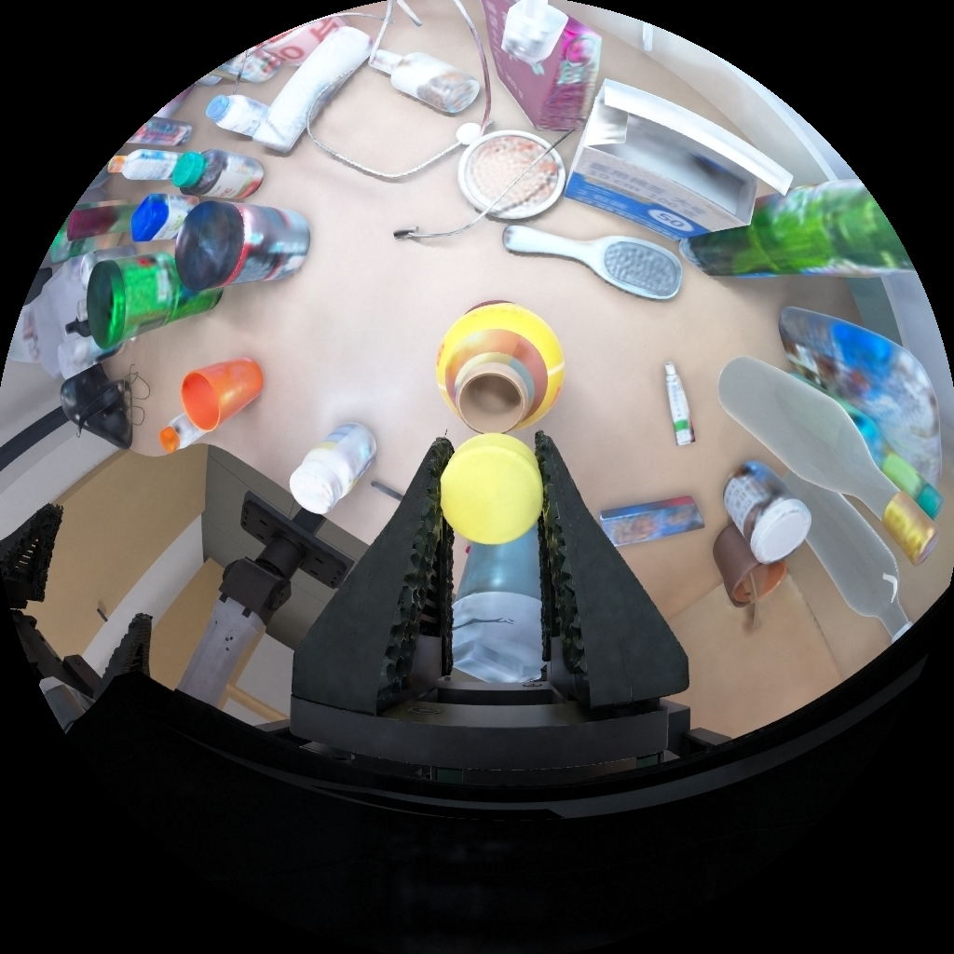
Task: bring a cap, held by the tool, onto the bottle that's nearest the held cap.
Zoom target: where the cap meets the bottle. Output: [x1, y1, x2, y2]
[390, 330, 610, 550]
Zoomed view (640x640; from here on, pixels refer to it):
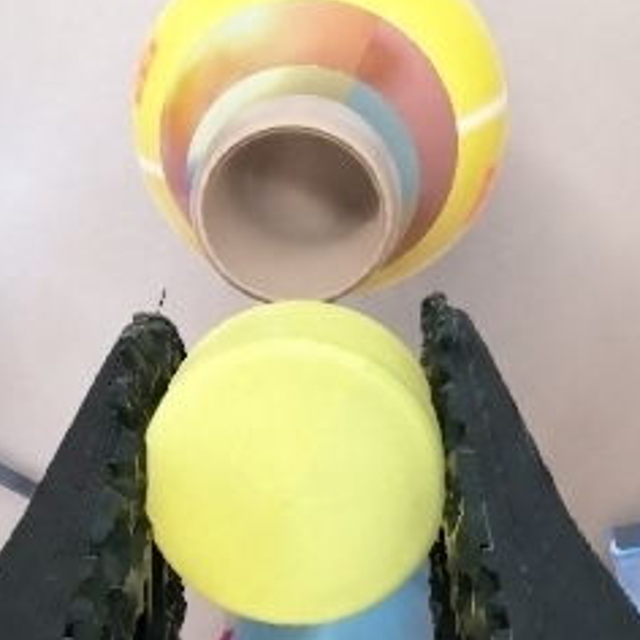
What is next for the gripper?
Tilt the cap's tail end 12 degrees away from the camera, pivoting on its leading end. Move the cap 6 mm left and 16 mm toward the camera. Then slide it straight on.
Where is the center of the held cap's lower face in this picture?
x=301, y=436
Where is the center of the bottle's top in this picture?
x=292, y=217
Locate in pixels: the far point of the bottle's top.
x=276, y=307
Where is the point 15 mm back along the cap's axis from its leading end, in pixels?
x=292, y=487
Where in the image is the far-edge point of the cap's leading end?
x=275, y=558
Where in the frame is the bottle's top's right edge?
x=392, y=236
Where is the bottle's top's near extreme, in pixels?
x=310, y=120
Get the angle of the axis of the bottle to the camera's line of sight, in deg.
19 degrees
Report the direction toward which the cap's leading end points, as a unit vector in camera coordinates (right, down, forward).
[0.11, -0.32, 0.94]
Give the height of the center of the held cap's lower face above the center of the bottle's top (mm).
24 mm
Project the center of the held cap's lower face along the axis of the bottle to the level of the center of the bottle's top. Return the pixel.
x=315, y=340
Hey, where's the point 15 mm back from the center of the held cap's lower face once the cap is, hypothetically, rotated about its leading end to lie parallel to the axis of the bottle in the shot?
x=289, y=516
